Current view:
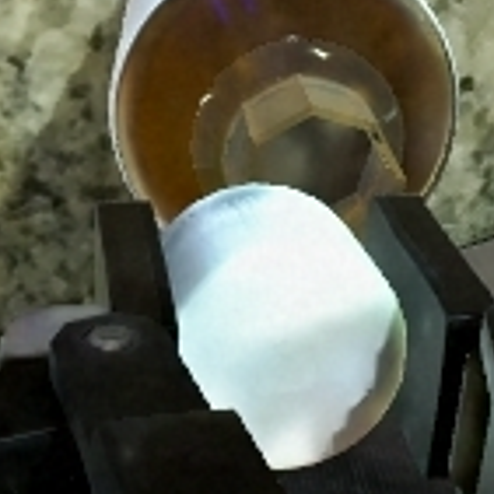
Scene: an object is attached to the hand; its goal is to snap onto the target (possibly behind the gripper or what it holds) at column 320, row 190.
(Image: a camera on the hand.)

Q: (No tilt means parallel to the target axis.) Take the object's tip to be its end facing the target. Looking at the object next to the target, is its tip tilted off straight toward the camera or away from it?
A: Its tip is tilted off toward the camera.
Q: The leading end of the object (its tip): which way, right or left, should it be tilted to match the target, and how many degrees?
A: Right, 4°
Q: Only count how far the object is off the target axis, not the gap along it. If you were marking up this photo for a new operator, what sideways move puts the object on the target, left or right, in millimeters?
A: Right, 12.7 mm
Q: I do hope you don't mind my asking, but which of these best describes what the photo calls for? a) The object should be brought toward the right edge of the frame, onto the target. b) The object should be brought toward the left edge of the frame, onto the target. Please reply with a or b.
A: a
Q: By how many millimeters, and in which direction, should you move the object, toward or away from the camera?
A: 6.3 mm toward the camera
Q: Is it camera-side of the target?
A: No.
